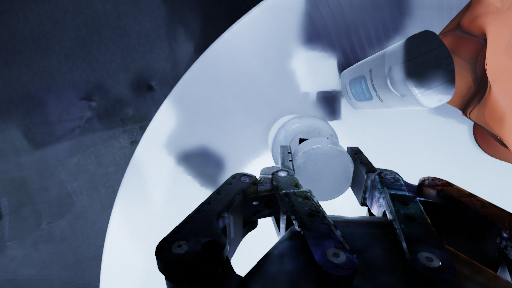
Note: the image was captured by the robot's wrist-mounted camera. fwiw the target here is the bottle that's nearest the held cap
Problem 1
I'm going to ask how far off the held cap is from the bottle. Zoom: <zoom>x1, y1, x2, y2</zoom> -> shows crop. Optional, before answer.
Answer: <zoom>250, 90, 360, 200</zoom>
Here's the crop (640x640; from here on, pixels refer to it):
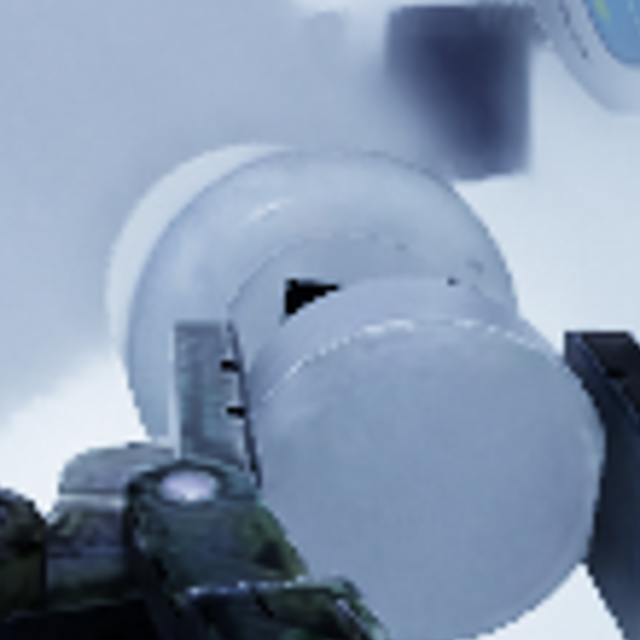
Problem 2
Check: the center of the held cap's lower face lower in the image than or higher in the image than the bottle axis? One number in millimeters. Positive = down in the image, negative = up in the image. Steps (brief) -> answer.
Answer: Leading end at (392, 424), bottle at (359, 370)
Gap along the axis ≈ 14.1 mm
Pushed straight on, it lands at (365, 402)
Its miss has a component of 31.9 px down in the image
Scale that way ≈ 7.88 px/mm
Offset = 31.9 / 7.88 = 4.0 mm
=> 4.0
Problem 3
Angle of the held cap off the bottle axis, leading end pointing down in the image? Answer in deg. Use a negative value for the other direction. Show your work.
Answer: Leading end at (392, 424)
10 mm back along its center line: (407, 465)
If it were straight, that would be at (414, 442)
The difference has a component of 23.5 px down in the image
At about 8.99 px/mm, that's 23.5 / 8.99 = 2.6 mm
Its tail end leans asin(2.6 / 10) = 15° that way, so its leading end points up in the image
=> -15
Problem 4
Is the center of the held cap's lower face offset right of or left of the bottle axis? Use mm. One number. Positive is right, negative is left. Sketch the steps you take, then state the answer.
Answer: Leading end at (392, 424), bottle at (359, 370)
Gap along the axis ≈ 14.1 mm
Pushed straight on, it lands at (365, 402)
Its miss has a component of 6.7 px right
Scale that way ≈ 7.99 px/mm
Offset = 6.7 / 7.99 = 0.8 mm
=> 0.8
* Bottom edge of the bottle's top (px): (356, 497)
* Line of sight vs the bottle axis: 15°
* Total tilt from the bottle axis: 16°
